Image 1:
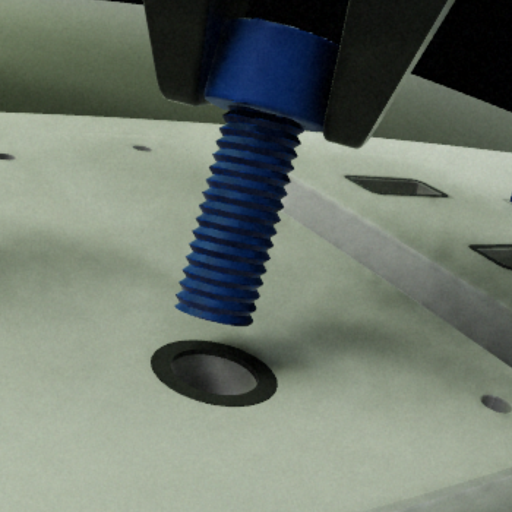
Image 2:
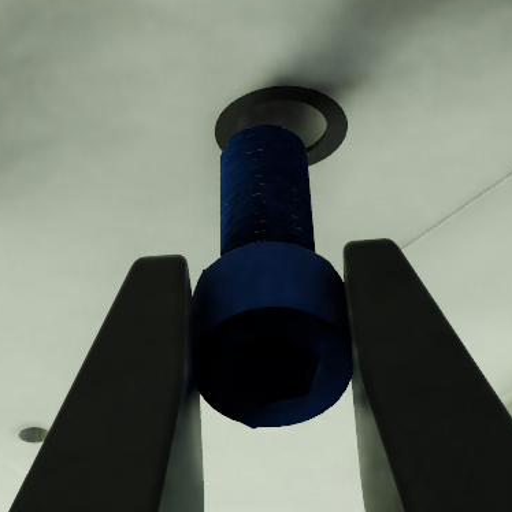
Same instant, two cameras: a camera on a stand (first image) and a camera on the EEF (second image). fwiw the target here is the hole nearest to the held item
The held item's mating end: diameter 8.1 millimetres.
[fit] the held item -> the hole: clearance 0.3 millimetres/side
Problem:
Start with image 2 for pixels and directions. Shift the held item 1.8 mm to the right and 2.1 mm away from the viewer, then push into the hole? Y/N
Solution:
No. Swing the held item's rear end 16.2° away from the viewer, pivoting on its leading end. Then make that move, and guide it straight in.
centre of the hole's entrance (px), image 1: x=214, y=371
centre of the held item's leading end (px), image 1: x=212, y=315
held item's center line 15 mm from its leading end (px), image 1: x=251, y=167
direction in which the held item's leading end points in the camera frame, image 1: [-0.25, 0.96, 0.13]
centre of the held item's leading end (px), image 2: x=263, y=157
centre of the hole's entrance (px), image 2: x=281, y=130
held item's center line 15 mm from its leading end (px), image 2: x=268, y=259
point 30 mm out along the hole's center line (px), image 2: x=304, y=410
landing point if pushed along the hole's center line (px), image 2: x=261, y=117
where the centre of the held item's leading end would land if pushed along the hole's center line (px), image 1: x=203, y=357
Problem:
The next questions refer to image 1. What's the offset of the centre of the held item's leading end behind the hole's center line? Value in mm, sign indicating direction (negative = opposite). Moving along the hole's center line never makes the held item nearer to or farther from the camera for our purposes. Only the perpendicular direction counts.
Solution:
2.4
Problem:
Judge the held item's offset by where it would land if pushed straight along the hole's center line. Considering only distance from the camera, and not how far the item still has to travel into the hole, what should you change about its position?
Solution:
Move it closer to the camera
